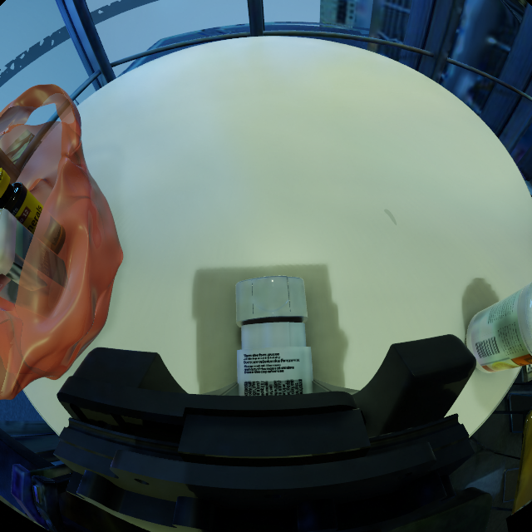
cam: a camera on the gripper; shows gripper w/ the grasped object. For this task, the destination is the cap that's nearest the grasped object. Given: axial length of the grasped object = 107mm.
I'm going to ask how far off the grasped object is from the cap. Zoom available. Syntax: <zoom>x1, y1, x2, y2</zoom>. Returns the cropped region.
<zoom>200, 290, 340, 430</zoom>
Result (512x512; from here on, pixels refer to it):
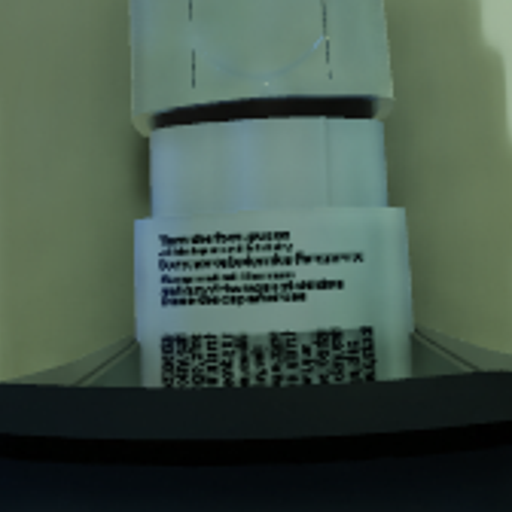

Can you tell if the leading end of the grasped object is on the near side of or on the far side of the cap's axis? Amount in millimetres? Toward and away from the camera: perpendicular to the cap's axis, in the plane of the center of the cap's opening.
Can't tell exactly from this view: probably between 4.0 mm to the near side and 7.0 mm to the far side. A closer look or another angle would help.

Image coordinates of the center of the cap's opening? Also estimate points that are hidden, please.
(264,118)

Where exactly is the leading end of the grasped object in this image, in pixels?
(266,134)

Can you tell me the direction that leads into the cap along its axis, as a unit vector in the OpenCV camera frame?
[-0.06, -0.89, 0.44]

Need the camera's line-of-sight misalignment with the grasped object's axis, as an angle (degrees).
78 deg

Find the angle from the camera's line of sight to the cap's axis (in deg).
76 deg

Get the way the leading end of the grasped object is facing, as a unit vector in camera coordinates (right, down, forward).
[-0.03, -0.90, 0.43]

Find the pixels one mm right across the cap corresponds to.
5.7

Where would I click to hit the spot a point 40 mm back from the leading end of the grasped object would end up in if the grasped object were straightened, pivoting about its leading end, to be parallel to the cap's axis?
(283,365)

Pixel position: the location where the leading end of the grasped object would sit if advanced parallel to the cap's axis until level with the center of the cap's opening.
(265,118)
